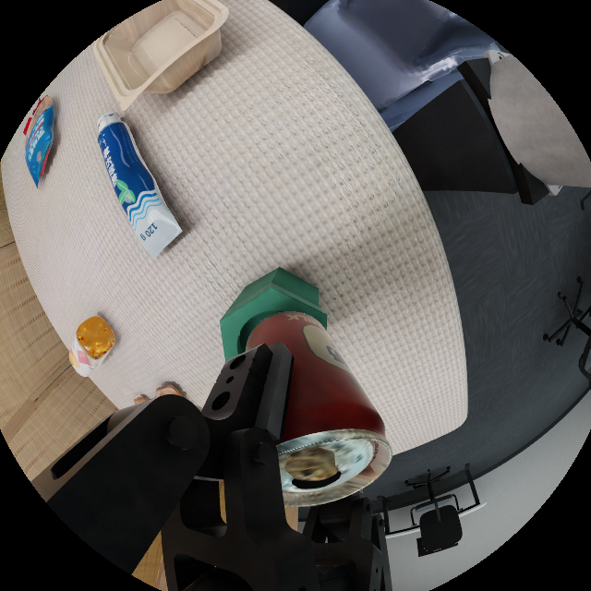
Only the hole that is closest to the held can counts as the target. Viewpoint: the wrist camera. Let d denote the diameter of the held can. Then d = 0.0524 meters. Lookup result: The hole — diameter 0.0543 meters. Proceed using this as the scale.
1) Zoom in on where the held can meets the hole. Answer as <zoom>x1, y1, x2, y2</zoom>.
<zoom>170, 170, 440, 440</zoom>
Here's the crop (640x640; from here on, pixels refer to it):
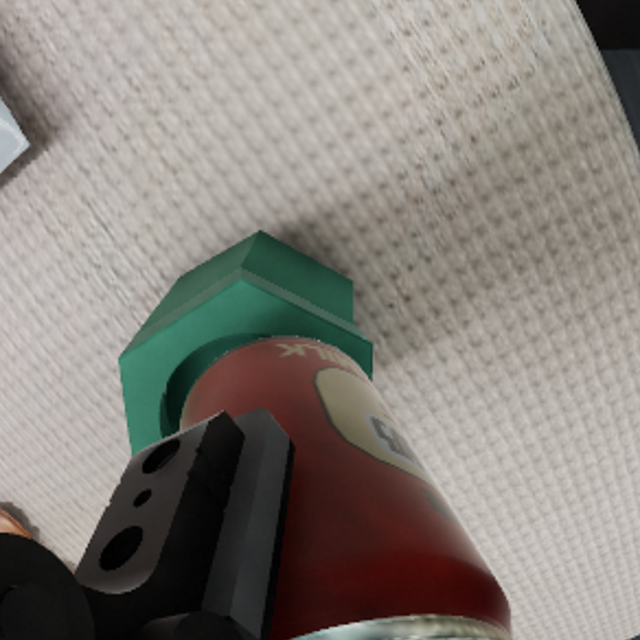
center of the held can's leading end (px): [281, 428]
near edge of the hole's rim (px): [236, 333]
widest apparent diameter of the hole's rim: 181 px
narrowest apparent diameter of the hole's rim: 165 px
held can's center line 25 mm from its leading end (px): [294, 483]
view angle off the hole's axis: 23°
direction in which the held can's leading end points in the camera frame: [-0.14, -0.27, 0.95]
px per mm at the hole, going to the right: 3.4
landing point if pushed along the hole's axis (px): [275, 402]
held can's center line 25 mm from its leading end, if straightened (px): [291, 473]
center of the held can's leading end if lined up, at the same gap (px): [252, 449]
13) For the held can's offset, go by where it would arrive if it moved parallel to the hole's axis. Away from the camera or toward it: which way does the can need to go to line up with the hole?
away
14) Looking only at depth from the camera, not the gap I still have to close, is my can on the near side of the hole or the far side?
It's on the near side.
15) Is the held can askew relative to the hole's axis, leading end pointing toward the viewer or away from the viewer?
toward
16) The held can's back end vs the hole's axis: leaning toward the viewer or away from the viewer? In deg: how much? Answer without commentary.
6° away
